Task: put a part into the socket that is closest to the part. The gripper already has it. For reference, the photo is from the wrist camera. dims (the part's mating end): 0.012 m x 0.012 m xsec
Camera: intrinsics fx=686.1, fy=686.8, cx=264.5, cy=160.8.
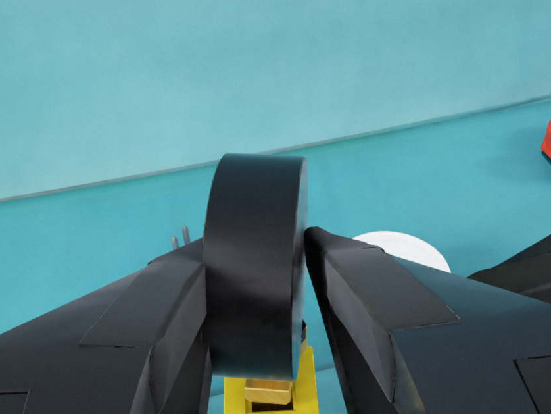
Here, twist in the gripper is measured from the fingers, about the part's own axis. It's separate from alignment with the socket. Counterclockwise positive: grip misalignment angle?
-8°

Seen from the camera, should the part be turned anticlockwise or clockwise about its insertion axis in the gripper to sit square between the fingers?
Anticlockwise

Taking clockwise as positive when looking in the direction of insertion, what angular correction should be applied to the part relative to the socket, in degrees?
-8°

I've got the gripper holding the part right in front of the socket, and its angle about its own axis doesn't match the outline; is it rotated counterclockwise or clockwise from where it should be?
It's rotated 8° clockwise from where it should be.

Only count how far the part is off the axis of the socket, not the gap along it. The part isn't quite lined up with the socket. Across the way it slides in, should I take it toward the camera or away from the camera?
away

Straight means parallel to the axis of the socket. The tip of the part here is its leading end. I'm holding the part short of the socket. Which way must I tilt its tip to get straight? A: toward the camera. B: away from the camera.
B

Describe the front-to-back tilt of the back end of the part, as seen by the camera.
Leaning away from the camera
